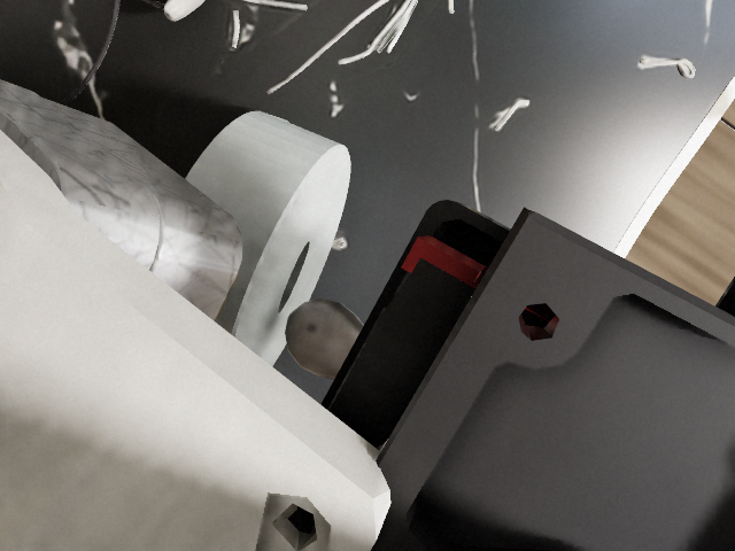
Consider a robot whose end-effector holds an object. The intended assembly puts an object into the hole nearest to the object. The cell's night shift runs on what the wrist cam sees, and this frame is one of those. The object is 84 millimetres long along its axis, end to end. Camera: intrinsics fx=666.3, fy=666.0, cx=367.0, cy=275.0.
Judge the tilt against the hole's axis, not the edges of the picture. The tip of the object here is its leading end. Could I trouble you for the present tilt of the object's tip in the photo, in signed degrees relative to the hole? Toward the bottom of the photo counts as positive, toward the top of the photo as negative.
-9.1°
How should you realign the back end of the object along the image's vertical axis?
Tilt it up
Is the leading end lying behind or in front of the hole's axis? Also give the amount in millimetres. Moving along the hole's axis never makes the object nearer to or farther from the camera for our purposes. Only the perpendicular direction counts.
0.9 mm in front
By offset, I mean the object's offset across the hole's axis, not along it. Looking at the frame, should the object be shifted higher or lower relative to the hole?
Higher
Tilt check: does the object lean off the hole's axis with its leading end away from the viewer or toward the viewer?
Away
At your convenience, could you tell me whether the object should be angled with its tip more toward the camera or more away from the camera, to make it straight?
Toward
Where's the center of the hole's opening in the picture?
(294, 277)
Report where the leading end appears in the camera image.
(291, 315)
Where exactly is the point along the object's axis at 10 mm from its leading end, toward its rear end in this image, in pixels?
(324, 338)
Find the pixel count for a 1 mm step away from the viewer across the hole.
0.9
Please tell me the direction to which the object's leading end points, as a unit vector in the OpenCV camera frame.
[-0.80, -0.50, 0.32]
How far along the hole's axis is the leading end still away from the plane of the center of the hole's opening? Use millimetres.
3.4 mm
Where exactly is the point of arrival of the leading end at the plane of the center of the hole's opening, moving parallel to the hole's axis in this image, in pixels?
(278, 310)
